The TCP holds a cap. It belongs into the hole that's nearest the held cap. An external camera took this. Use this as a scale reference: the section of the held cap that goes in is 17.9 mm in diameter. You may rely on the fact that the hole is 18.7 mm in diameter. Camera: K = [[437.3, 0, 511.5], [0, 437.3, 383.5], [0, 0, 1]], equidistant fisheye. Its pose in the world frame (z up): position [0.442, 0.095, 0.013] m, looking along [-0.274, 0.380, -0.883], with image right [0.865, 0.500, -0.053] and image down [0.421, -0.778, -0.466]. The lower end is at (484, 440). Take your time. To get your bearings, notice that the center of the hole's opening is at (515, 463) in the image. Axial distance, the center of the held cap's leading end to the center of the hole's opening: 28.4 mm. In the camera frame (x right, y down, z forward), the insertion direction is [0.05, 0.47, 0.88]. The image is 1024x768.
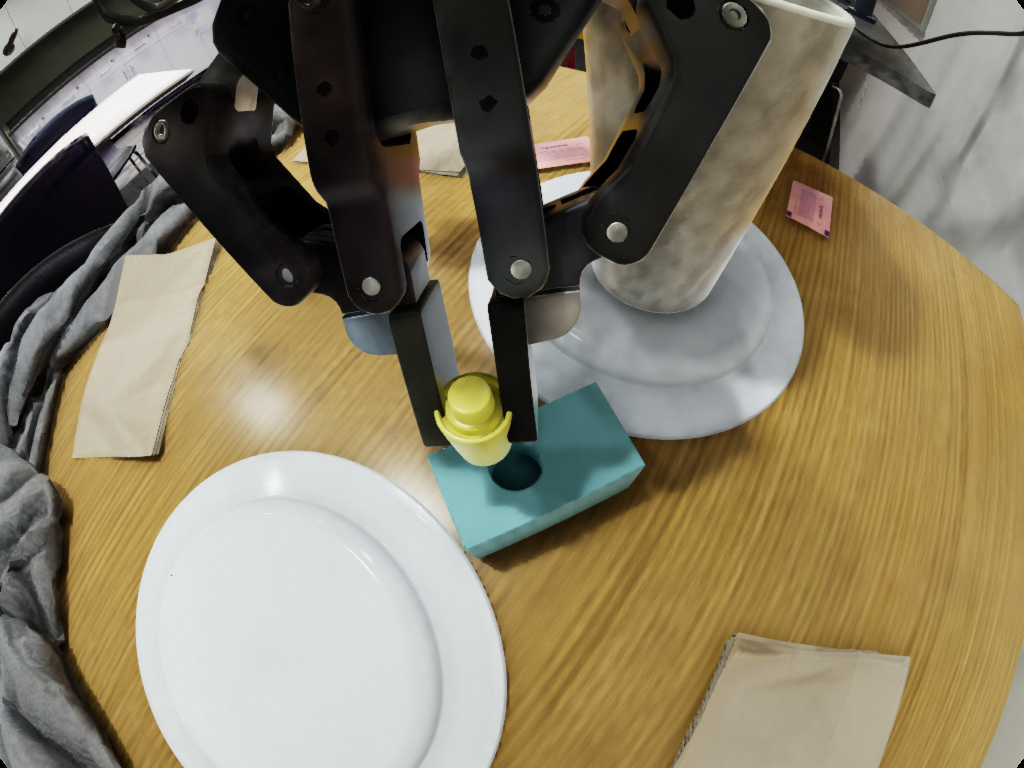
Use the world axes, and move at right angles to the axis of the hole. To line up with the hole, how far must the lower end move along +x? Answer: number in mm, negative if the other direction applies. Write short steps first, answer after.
Move right ≈ 7.4 mm, along [0.73, 0.68, 0.00]
Move farther from the camera ≈ 0.4 mm, along [-0.68, 0.73, 0.00]
x: 7.4 × 0.73 + 0.4 × -0.68 = 5.1 mm
So: 5.1

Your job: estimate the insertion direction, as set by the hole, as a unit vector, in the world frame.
[0.00, 0.00, -1.00]

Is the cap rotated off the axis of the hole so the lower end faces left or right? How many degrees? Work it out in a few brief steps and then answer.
Lower end at (484, 440)
20 mm back along its center line: (473, 408)
If it were straight, that would be at (474, 409)
The difference has a component of 0.8 px left
At about 4.31 px/mm, that's 0.8 / 4.31 = 0.2 mm
Its top leans asin(0.2 / 20) = 1° that way, so its lower end points right
So: Right, 1°

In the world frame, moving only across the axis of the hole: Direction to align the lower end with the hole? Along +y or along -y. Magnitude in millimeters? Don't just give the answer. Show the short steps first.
Move right ≈ 7.4 mm, along [0.73, 0.68, 0.00]
Move farther from the camera ≈ 0.4 mm, along [-0.68, 0.73, 0.00]
y: 7.4 × 0.68 + 0.4 × 0.73 = 5.3 mm
So: +y, 5.3 mm
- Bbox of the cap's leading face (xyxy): [456, 414, 512, 466]
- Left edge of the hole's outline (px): (487, 470)
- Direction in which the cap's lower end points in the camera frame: [0.07, 0.48, 0.87]
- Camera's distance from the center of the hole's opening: 14.7 cm
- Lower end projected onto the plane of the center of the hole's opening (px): (493, 469)
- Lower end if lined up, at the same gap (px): (510, 432)
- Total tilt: 1°
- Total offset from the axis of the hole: 7.4 mm
